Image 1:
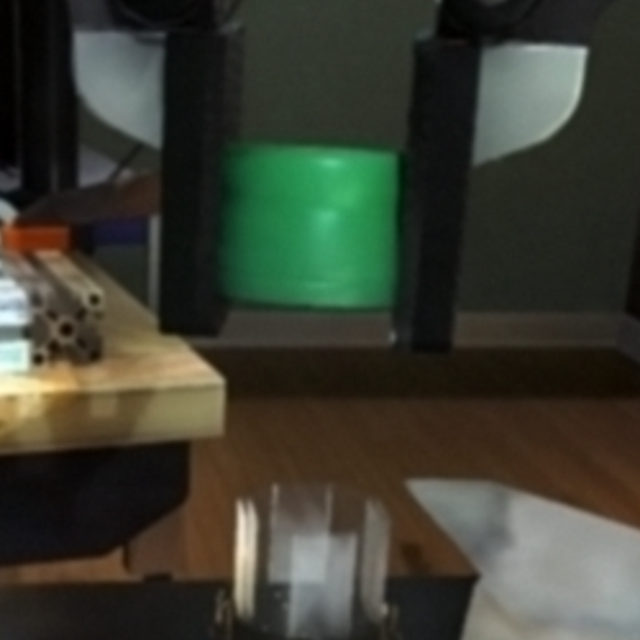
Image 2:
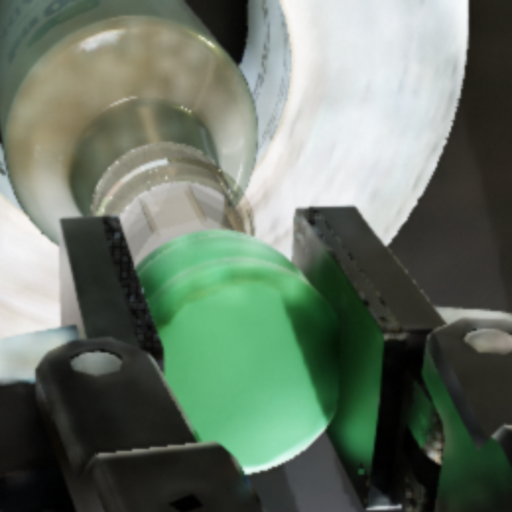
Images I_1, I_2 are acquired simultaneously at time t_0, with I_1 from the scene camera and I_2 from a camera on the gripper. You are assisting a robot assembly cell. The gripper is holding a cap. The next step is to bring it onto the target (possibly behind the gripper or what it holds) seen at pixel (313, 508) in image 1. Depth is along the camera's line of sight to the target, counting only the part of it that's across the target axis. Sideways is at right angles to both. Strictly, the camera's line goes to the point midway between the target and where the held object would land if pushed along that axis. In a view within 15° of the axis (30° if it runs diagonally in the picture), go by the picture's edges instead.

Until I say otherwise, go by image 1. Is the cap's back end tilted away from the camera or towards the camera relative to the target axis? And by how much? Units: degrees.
away, 6 deg
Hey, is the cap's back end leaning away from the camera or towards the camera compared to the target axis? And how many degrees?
away, 6 deg
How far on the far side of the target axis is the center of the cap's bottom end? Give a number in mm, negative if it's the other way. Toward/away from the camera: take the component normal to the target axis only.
6.1
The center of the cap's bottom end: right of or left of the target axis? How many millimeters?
left, 2.6 mm
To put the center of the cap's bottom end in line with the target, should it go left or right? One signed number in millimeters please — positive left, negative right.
-2.6
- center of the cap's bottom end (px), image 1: (306, 295)
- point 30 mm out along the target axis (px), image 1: (328, 285)
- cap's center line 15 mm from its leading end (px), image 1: (315, 177)
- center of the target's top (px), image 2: (193, 283)
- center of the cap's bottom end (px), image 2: (209, 326)
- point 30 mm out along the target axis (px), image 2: (235, 377)
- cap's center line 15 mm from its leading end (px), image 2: (234, 367)
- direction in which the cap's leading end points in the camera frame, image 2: [-0.05, -0.36, 0.93]
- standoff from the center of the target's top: 27.2 mm
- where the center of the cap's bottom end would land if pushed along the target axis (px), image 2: (174, 246)
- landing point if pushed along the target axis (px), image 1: (294, 490)
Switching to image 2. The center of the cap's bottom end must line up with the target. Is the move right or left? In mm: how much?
right, 0.4 mm
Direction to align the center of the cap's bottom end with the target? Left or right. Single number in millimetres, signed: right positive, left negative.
0.4
